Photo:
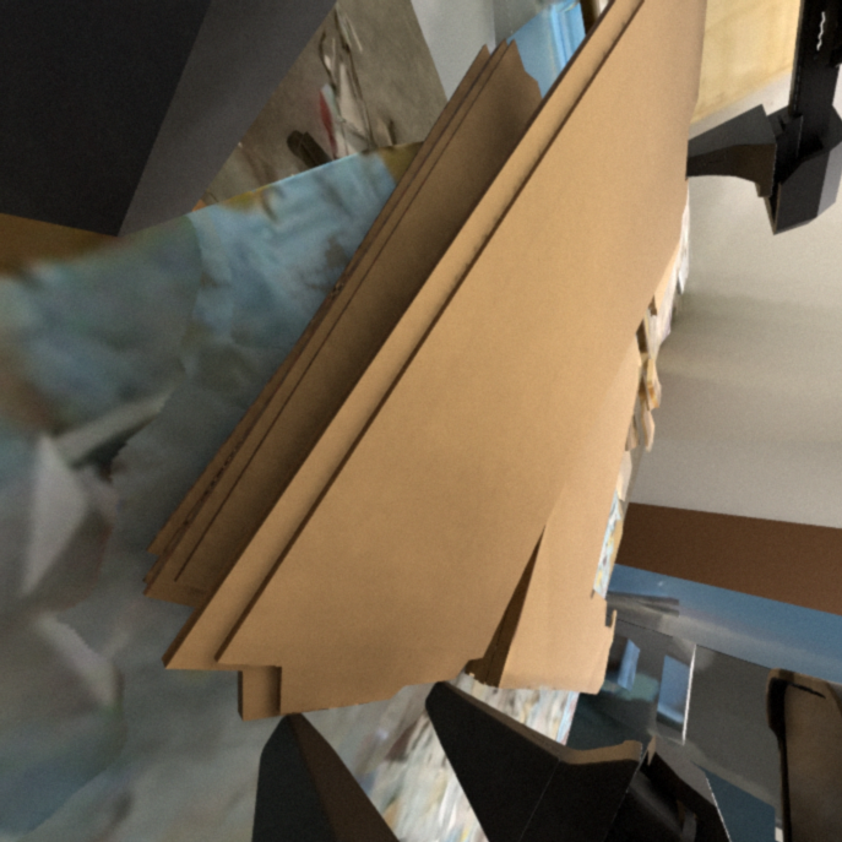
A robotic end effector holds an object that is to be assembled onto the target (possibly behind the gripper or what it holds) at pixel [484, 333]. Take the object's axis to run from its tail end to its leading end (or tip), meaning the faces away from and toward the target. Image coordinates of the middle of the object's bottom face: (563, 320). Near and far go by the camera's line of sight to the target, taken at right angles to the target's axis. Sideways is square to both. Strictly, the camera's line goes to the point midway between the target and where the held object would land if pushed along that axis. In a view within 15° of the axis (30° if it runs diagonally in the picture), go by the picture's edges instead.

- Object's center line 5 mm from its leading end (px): (574, 320)
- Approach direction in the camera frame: [-0.79, -0.08, 0.61]
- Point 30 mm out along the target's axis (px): (538, 322)
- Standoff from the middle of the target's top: 45 mm
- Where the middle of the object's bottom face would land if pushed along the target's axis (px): (475, 338)
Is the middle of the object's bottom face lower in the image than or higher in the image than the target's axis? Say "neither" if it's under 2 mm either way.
neither
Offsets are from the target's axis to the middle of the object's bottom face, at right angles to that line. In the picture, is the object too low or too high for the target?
It's too low in the picture.
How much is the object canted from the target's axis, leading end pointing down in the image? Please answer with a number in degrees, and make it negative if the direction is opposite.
-11
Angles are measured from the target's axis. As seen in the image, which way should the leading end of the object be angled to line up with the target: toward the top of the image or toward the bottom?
bottom
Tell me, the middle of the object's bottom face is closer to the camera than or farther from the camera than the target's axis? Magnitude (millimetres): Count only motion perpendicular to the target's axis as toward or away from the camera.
9 mm closer
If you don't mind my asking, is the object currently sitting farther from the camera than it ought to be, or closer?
closer
